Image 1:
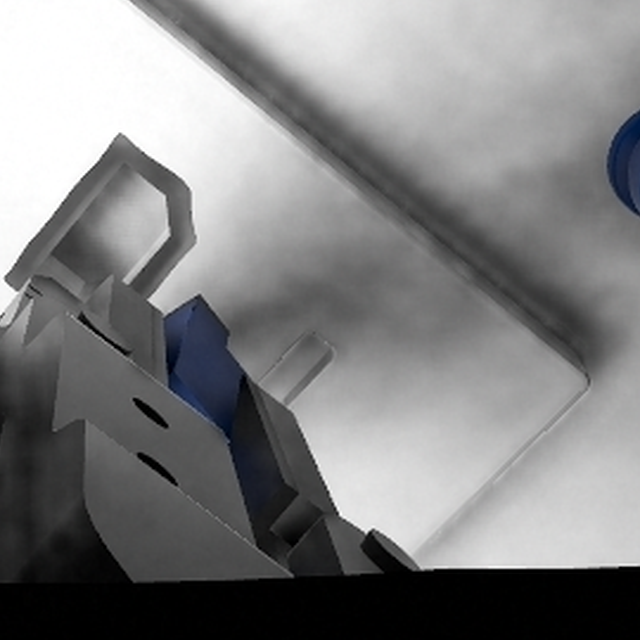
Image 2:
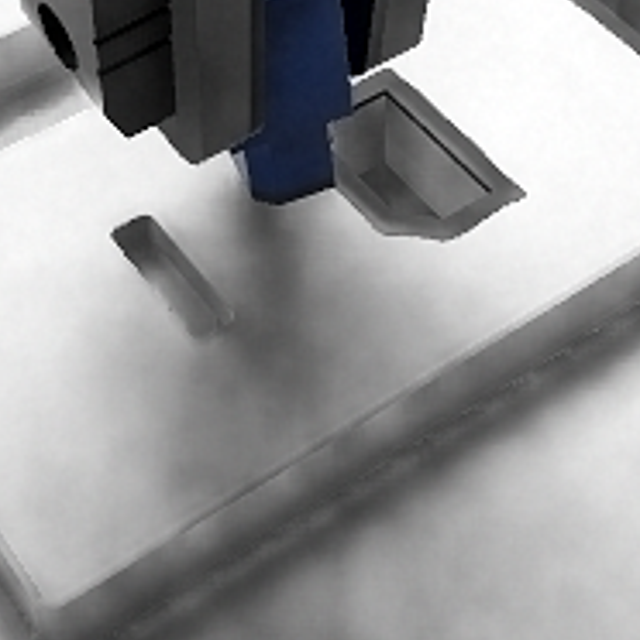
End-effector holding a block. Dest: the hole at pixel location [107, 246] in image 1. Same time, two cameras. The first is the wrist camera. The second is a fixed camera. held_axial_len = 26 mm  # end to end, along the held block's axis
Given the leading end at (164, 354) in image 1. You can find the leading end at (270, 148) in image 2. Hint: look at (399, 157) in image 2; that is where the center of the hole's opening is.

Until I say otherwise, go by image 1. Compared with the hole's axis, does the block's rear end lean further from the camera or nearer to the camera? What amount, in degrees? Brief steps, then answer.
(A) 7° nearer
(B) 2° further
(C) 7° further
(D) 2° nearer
If it were straight, the block would be seen about 20° from end-on
It's seen about 27° from end-on
Its rear end leans 27 - 20 = 7° further from the camera, so its leading end points nearer to the camera
Answer: C
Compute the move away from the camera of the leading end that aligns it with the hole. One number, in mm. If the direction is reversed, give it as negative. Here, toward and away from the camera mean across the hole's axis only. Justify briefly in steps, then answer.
Image 1: leading end at (164, 354), hole at (107, 246)
Image 2: leading end at (270, 148), hole at (399, 157)
Let g be the gap along the axis, d the offset away from image 1's camera, and s the offset to the right in image 1
s ≈ 10.9 mm
In image 1 it looks 8.4 mm out along the axis: 0.29 g + 0.95 d - 0.11 s = 8.4
In image 2 it looks 0.5 mm out along the axis: 0.68 g + 0.4 d - 0.61 s = 0.5
Solving: g = 5.6 mm, d = 8.4 mm
Answer: -8.4
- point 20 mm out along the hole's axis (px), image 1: (83, 295)
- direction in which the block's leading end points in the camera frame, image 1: [0.20, -0.40, 0.89]
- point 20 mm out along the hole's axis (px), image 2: (403, 15)
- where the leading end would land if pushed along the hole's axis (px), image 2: (272, 187)
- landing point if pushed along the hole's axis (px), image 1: (168, 339)
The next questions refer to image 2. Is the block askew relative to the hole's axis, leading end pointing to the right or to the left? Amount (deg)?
right, 5°
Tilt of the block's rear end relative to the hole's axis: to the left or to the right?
left
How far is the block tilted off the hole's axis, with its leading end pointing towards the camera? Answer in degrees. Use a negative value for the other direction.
4
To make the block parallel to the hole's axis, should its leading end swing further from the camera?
yes
